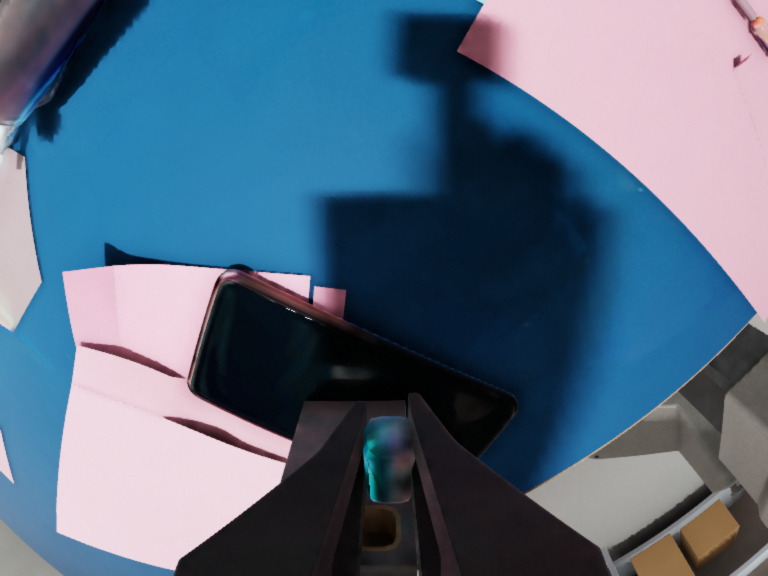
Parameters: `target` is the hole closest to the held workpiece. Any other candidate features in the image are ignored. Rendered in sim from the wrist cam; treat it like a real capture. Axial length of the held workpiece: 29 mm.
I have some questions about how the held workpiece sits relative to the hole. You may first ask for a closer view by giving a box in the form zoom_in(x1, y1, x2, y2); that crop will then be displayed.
zoom_in(220, 366, 430, 576)
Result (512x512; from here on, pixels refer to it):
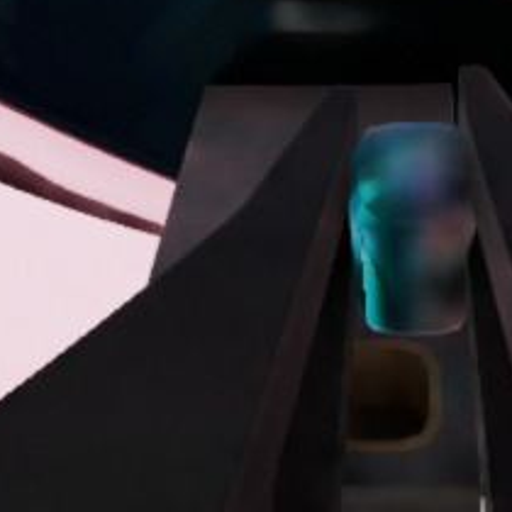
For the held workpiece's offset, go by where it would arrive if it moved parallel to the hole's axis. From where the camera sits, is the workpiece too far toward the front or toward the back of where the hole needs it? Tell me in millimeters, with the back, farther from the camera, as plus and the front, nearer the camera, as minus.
+5 mm
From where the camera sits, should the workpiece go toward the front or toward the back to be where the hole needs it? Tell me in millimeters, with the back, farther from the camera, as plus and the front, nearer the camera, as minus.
-5 mm
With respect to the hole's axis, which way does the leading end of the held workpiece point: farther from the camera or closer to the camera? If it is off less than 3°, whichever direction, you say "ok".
Farther
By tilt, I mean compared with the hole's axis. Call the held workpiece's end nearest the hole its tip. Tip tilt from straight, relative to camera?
4° away from the camera.
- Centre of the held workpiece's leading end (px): (415, 299)
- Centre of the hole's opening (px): (374, 393)
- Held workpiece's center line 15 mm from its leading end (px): (414, 230)
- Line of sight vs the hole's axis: 33°
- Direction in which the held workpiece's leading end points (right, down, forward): [0.02, 0.92, 0.40]
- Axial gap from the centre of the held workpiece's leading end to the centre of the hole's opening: 15 mm
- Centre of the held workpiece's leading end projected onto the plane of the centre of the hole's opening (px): (417, 364)
